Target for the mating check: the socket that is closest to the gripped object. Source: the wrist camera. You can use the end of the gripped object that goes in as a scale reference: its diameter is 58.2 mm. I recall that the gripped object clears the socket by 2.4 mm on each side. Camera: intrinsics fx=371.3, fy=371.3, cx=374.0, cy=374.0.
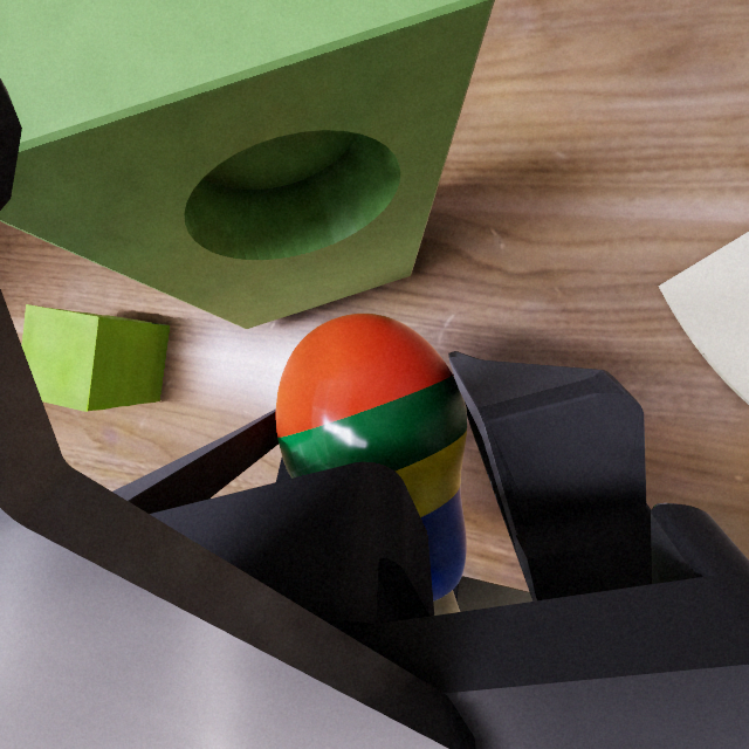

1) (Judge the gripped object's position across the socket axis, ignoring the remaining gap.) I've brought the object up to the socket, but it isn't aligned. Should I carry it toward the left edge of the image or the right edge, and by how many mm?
The left edge, 0.7 mm
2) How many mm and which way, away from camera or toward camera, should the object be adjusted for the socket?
13.0 mm toward the camera.
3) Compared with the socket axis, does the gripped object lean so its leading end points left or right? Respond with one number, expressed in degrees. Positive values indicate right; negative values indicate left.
-1
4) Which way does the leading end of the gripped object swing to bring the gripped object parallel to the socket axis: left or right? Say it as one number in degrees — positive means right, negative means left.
1
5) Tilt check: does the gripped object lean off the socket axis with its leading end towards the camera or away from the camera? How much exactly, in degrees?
1° towards
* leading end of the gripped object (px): (337, 319)
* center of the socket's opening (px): (299, 210)
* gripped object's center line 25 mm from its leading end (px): (362, 391)
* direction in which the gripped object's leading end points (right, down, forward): [-0.33, -0.95, 0.02]
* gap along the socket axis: 31.5 mm
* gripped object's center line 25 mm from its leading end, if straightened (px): (360, 392)
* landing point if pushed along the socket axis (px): (307, 229)
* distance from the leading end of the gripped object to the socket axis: 13.1 mm
